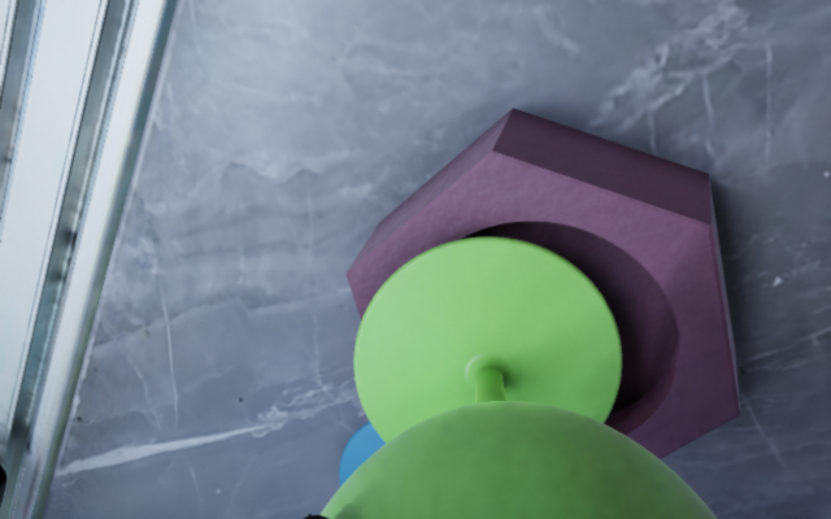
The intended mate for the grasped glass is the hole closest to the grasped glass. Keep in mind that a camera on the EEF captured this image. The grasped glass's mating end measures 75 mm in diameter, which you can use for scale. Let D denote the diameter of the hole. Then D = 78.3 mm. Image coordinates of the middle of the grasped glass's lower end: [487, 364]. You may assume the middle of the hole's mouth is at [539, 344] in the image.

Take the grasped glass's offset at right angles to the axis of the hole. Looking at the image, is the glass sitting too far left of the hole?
Yes
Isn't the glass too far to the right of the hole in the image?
No
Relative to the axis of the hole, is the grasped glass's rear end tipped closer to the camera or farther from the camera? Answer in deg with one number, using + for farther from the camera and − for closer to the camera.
-14
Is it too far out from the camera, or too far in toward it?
Too far out from the camera, 3.4 mm.
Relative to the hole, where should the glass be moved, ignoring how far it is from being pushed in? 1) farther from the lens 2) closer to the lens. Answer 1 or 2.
2
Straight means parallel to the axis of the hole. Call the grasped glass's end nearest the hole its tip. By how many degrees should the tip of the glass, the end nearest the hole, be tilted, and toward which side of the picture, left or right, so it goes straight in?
9° to the right
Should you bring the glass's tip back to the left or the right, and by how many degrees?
The right, 9°
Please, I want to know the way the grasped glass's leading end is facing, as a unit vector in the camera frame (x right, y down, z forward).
[0.04, -0.28, 0.96]
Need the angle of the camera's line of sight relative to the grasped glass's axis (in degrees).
23
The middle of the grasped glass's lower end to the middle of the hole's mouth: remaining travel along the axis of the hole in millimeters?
12.4 mm
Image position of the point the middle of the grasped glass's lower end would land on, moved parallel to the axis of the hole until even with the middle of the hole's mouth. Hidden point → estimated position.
[494, 341]
